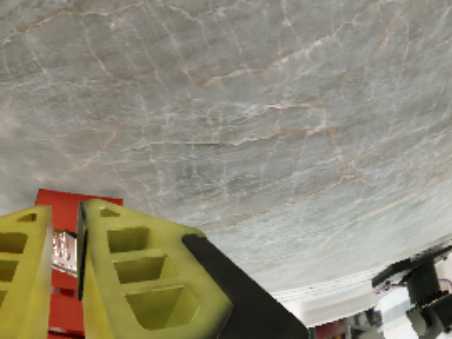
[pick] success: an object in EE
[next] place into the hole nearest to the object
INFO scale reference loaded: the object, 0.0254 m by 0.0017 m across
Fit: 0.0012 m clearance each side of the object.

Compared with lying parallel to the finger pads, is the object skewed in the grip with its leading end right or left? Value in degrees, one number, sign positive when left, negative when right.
-1
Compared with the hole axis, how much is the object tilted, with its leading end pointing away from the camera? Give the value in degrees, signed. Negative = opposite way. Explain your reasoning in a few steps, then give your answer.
Leading end at [67, 271]
50 mm back along its center line: [65, 232]
If it were straight, that would be at [64, 220]
The difference has a component of 12.1 px closer to the camera
At about 2.96 px/mm, that's 12.1 / 2.96 = 4.1 mm
Its back end leans asin(4.1 / 50) = 5° that way, so its leading end points farther from the camera
=> 5
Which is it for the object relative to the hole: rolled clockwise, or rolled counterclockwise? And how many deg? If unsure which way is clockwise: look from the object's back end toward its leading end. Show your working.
Across its leading end, its midline runs from [46, 263] to [89, 279]
Matched to the hole, that would run from [44, 267] to [91, 274]
So it's rolled about 12° clockwise
=> clockwise, 12°
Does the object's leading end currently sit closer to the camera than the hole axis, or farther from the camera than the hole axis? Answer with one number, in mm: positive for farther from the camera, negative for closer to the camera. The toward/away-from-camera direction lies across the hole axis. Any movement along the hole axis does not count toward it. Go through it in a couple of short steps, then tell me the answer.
Leading end at [67, 271], hole at [68, 292]
Gap along the axis ≈ 25.1 mm
Pushed straight in, it lands at [68, 286]
Its miss has a component of 6.1 px farther from the camera
Scale that way ≈ 1.87 px/mm
Offset = 6.1 / 1.87 = 3.3 mm
=> 3.3
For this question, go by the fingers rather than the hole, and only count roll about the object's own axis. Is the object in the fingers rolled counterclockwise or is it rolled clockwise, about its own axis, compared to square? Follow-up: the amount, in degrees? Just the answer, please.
clockwise, 23°
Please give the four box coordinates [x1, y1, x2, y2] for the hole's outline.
[39, 284, 97, 300]
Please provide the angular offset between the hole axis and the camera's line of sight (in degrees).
15°
